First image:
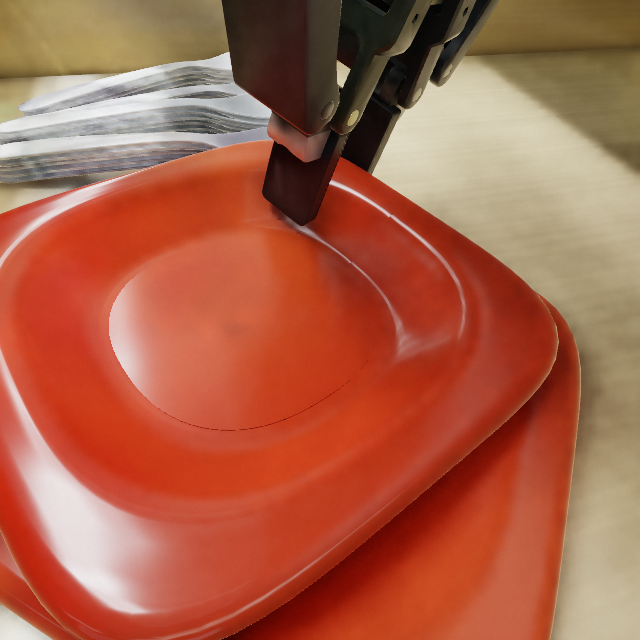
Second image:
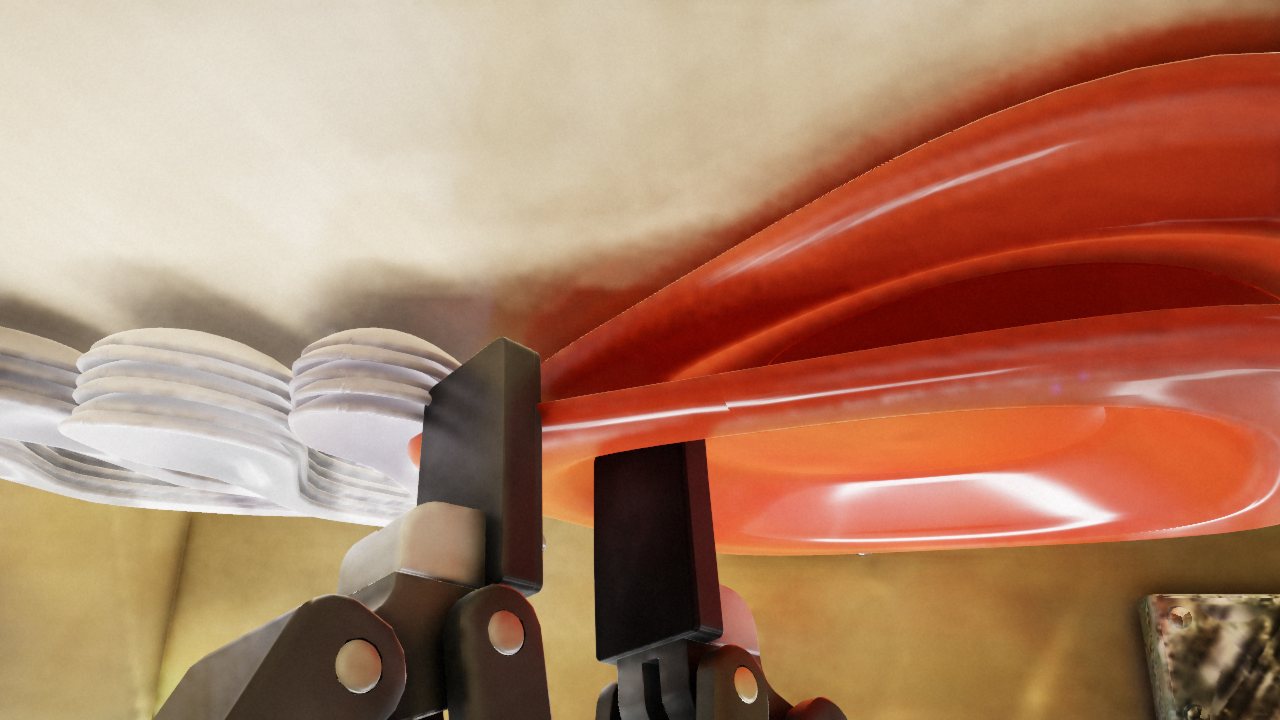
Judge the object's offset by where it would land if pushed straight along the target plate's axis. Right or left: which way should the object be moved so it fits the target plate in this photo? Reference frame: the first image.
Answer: right
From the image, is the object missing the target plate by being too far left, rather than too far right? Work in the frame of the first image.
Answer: Yes
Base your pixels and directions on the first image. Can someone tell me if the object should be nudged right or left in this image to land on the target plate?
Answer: It should be nudged right.
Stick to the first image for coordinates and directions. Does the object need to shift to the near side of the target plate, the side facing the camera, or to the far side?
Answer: near
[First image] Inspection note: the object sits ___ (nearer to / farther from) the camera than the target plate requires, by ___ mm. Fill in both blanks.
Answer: Farther from, 20 mm
